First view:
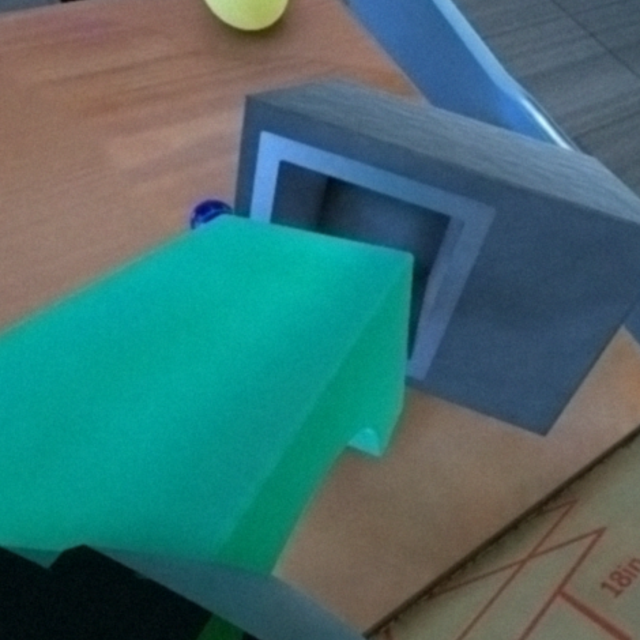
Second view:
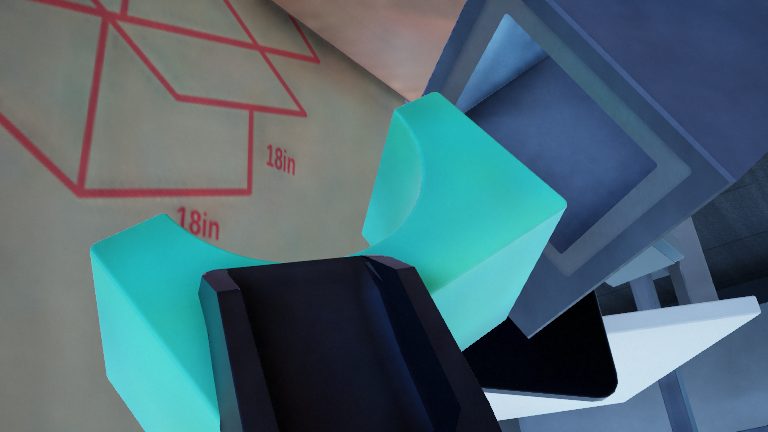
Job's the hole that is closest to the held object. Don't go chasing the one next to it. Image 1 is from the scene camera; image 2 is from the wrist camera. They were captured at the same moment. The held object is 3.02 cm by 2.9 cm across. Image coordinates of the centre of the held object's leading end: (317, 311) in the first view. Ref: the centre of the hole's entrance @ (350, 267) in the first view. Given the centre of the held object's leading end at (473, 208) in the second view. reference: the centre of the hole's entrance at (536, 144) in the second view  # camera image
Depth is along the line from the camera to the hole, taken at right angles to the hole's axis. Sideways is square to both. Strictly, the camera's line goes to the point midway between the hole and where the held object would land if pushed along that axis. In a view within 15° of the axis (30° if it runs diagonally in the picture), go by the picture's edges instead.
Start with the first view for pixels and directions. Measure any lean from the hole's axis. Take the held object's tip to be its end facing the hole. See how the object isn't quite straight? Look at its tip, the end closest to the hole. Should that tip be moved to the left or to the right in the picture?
Left
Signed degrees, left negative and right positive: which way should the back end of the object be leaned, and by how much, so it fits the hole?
+7°
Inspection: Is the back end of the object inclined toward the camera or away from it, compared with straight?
The back end is inclined 6° away from the camera.
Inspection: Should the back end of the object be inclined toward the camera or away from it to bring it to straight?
The back end should be inclined 6° toward the camera.
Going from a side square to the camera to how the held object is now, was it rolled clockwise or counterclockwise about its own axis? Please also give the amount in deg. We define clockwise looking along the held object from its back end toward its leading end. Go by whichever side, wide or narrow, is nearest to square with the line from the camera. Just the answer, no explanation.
Counterclockwise, 34°
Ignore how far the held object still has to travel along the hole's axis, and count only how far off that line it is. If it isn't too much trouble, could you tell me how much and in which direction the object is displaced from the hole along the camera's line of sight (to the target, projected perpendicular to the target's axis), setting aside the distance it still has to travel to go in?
2.2 mm toward the camera
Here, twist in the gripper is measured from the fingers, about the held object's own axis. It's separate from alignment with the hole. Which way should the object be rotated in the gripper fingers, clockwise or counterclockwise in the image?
Clockwise
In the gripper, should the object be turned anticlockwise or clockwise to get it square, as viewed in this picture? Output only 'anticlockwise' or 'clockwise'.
clockwise
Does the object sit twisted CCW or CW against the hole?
It sits twisted 13° CCW.
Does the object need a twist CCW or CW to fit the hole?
It needs a 13° twist CW.
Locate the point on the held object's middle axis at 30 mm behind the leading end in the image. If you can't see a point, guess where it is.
(162, 490)
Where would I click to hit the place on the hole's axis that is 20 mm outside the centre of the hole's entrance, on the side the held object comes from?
(314, 327)
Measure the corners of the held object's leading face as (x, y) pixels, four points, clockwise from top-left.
(225, 210), (415, 250), (403, 406), (248, 354)
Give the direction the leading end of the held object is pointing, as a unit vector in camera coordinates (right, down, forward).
[0.36, -0.42, 0.83]
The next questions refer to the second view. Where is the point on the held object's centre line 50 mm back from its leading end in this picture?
(221, 356)
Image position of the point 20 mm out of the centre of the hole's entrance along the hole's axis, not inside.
(459, 201)
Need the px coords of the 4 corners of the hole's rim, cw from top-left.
(506, 12), (658, 165), (561, 254), (442, 127)
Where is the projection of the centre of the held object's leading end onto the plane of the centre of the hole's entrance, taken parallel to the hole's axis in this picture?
(546, 152)
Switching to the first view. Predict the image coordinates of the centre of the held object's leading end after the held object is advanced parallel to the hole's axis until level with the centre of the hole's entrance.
(350, 257)
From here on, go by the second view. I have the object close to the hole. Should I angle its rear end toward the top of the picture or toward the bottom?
Bottom
